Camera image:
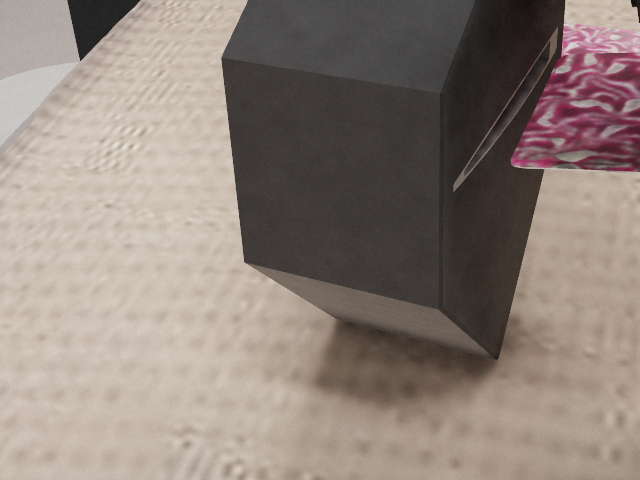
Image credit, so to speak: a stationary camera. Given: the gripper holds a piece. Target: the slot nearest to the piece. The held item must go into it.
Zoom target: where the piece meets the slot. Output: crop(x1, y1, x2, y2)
crop(390, 0, 640, 250)
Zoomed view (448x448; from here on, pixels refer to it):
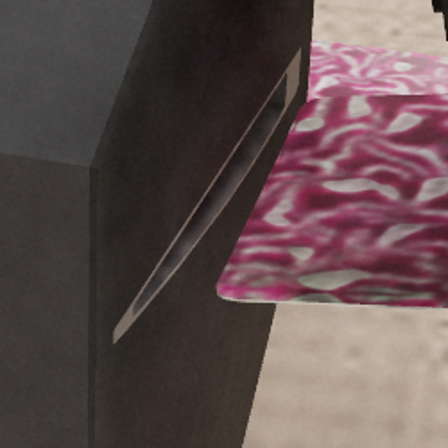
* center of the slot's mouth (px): (216, 199)
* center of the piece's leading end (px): (261, 191)
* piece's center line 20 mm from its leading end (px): (419, 194)
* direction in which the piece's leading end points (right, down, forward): [-0.92, -0.07, 0.38]
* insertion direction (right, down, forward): [-0.90, -0.20, 0.39]
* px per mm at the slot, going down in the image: 7.7
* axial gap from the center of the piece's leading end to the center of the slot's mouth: 6.0 mm
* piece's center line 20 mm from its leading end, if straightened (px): (416, 216)
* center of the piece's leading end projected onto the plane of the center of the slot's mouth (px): (216, 184)
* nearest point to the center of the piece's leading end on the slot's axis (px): (260, 206)

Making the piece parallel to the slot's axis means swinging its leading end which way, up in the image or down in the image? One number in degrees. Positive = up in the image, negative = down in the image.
+8

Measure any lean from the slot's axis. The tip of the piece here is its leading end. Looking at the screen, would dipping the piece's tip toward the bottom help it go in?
No

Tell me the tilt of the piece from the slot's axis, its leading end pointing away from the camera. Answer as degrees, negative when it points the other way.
-1
